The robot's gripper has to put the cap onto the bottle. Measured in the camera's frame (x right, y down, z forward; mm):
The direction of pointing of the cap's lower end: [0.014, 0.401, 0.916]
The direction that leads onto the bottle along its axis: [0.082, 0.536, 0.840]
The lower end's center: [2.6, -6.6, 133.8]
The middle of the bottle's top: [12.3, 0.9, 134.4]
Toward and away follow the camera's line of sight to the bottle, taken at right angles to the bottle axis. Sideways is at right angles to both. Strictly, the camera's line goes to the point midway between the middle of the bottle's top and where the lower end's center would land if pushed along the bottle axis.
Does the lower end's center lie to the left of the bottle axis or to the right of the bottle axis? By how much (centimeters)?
left, 0.91 cm
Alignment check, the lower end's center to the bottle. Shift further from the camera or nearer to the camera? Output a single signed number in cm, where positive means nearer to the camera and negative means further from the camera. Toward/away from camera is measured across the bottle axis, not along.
0.62
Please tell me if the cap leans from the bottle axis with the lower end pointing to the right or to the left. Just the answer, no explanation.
left
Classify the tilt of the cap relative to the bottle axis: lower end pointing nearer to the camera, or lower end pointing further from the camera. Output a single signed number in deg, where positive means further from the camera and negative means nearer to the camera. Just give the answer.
9
